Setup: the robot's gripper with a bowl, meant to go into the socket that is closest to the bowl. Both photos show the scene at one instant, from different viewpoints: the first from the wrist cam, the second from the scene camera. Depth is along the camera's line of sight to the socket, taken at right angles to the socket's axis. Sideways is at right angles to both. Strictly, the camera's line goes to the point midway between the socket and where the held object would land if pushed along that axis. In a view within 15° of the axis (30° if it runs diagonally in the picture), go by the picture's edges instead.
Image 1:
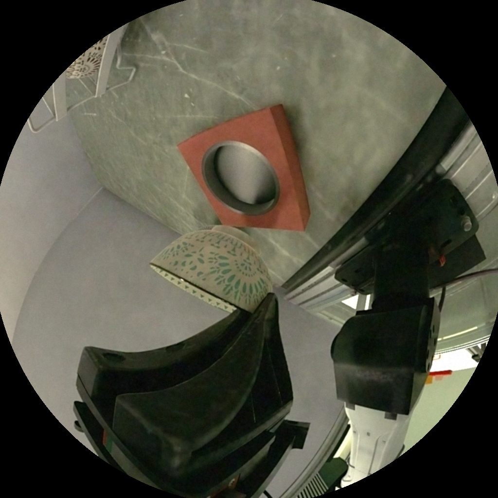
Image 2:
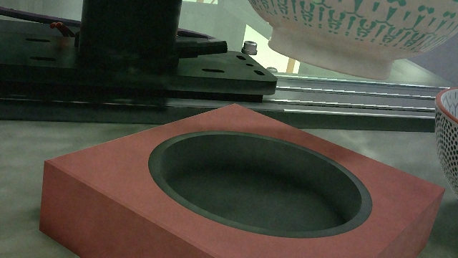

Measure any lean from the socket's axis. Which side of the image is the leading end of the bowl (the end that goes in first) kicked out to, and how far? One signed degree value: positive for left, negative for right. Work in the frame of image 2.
2.7°

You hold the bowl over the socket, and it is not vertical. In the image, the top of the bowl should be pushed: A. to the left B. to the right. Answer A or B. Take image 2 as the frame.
A

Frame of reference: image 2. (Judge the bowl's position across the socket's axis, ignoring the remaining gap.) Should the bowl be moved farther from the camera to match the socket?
No

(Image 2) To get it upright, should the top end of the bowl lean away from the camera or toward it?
toward

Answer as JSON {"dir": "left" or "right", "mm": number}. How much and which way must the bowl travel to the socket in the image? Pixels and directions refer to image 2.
{"dir": "left", "mm": 16}

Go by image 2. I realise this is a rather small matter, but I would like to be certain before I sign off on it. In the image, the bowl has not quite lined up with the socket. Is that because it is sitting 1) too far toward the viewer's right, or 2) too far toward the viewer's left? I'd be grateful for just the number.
1

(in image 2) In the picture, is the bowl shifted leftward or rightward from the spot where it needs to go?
It's shifted rightward.
